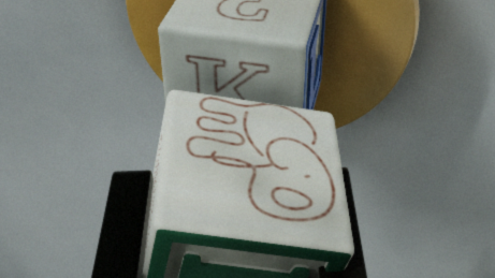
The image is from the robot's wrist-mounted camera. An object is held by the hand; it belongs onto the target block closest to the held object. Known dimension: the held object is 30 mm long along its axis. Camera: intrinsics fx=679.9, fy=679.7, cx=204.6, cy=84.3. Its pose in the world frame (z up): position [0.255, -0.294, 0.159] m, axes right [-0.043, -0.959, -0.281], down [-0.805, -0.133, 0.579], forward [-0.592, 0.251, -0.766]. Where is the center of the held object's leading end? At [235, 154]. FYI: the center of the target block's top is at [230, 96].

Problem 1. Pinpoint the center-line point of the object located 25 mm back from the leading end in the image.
[236, 266]

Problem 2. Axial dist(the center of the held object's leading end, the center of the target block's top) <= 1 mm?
No

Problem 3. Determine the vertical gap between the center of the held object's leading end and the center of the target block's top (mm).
14 mm

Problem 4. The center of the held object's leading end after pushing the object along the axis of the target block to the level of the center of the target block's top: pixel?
[252, 110]

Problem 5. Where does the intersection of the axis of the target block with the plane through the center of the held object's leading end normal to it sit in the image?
[212, 139]

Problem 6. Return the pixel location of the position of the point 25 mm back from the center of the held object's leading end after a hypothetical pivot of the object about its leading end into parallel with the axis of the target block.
[198, 254]

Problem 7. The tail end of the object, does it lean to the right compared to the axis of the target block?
Yes

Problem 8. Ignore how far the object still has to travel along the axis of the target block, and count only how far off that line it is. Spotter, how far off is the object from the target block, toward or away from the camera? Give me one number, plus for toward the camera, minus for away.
-1 mm

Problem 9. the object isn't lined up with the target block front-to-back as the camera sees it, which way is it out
back, away from the camera

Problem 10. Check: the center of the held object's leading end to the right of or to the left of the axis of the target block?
Right

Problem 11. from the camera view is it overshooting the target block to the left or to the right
to the right

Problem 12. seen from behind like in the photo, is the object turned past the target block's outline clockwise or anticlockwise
clockwise

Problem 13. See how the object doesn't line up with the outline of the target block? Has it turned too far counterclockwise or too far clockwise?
clockwise

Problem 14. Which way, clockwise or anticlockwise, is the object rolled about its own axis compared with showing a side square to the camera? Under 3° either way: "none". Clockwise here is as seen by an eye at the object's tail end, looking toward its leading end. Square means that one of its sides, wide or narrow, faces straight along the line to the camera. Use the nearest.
Clockwise

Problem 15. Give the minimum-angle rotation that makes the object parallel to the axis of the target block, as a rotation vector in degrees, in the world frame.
[-14, 5, 0]

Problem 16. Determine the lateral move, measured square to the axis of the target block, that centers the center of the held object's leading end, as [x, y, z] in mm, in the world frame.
[2.9, 4.6, 0.0]

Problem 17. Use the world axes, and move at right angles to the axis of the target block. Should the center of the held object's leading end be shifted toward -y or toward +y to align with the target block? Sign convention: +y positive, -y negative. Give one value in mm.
5
